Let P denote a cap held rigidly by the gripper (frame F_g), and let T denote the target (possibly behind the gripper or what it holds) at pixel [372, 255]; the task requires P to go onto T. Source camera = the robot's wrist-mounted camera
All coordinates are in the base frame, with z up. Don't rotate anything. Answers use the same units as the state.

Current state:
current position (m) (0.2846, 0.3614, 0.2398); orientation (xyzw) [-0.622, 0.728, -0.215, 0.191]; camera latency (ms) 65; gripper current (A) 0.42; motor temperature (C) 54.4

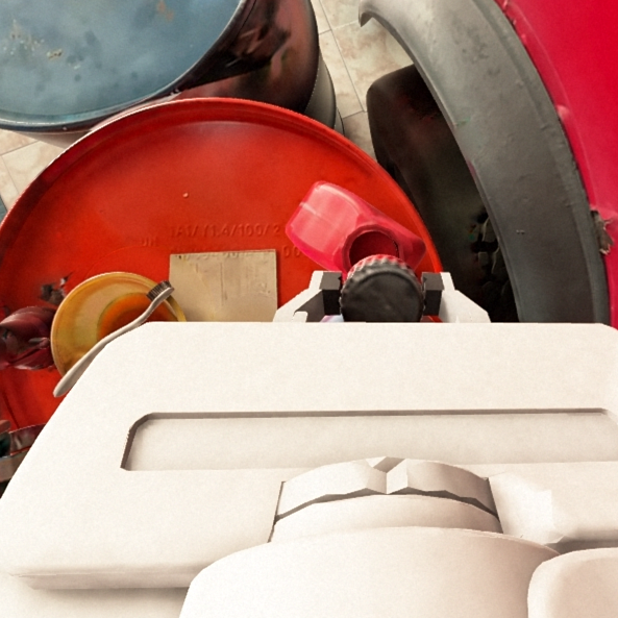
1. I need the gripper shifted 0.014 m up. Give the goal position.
(0.2846, 0.3614, 0.2538)

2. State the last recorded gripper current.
0.42 A
